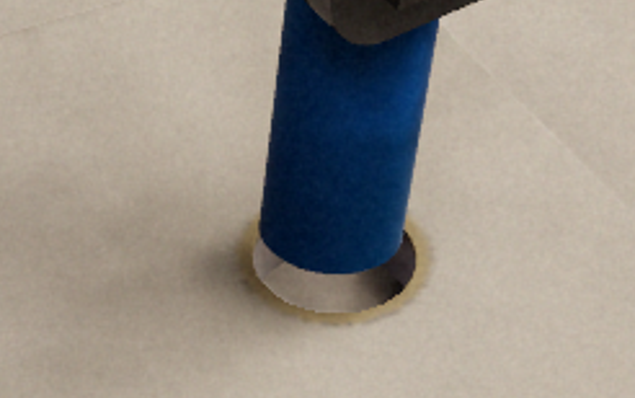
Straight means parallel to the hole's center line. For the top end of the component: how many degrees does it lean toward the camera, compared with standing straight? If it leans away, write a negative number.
-8°
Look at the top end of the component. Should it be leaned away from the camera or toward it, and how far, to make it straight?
Toward the camera, 8 degrees
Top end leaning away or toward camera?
away
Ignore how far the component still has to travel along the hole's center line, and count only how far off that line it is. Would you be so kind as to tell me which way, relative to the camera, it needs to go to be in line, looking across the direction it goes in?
Away from the camera
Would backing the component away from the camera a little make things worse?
No
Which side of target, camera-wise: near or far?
Near.
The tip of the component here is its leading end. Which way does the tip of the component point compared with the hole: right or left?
Left
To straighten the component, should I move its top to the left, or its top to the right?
Top to the left
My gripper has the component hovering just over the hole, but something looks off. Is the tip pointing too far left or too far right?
Too far left.
